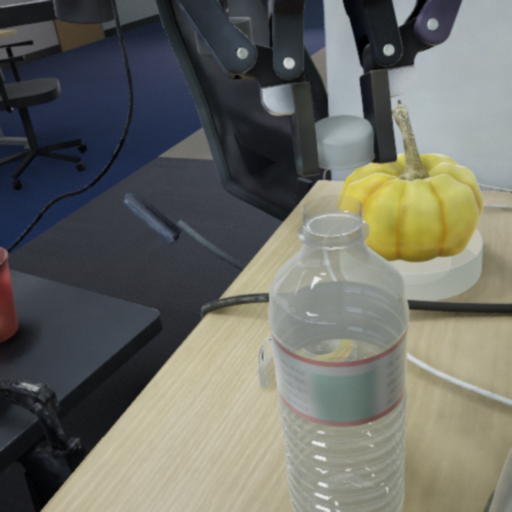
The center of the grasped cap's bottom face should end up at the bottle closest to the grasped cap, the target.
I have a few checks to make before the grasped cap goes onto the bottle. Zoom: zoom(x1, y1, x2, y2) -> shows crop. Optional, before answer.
zoom(230, 80, 420, 270)
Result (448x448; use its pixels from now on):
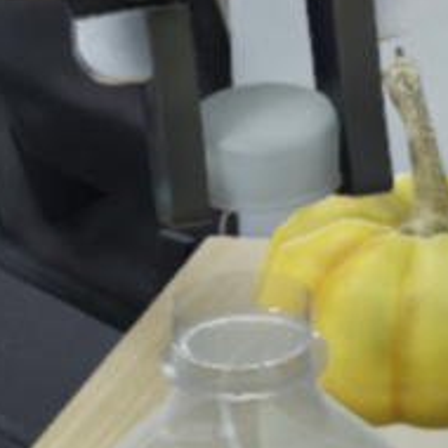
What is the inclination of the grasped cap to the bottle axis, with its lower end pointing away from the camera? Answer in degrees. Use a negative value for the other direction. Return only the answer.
8.6
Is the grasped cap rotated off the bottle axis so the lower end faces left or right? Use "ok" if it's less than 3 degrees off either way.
ok
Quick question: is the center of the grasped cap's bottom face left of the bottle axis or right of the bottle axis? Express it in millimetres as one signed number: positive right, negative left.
5.2
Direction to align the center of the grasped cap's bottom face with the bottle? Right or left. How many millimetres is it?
left, 5.2 mm
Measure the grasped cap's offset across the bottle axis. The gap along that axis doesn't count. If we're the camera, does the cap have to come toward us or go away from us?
toward us
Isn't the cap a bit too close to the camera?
No
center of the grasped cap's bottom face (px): (264, 174)
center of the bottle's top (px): (242, 335)
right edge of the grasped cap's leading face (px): (345, 169)
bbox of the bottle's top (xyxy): [172, 305, 313, 369]
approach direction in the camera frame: [0.11, 0.87, 0.49]
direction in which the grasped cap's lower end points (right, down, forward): [0.11, 0.78, 0.61]
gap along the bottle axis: 23.2 mm
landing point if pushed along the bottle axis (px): (268, 289)
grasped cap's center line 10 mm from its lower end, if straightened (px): (262, 121)
